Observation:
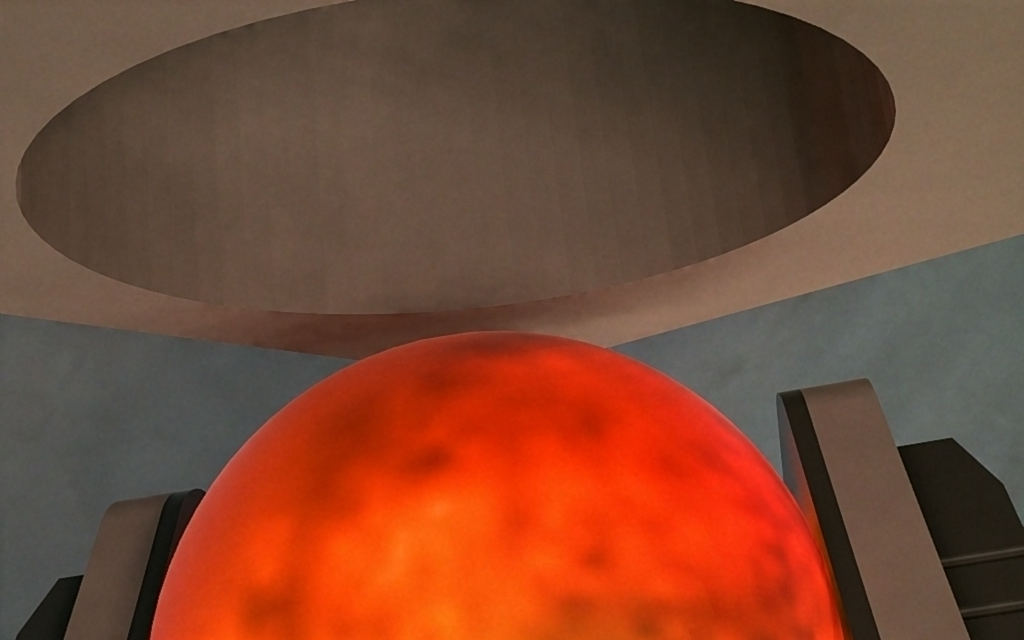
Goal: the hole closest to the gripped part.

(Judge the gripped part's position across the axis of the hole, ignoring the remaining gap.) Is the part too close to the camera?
No.

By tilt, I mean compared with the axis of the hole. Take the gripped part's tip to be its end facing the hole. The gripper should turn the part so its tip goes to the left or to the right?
So the tip goes to the right.

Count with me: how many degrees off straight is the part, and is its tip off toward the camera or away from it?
13 degrees, toward the camera.

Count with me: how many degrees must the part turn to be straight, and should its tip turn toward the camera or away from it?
13 degrees, away from the camera.

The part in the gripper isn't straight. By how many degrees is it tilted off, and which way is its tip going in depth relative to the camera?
13°, tip toward the camera

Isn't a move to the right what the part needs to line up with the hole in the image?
Yes

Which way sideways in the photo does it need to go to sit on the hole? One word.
right

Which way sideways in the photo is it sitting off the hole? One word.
left
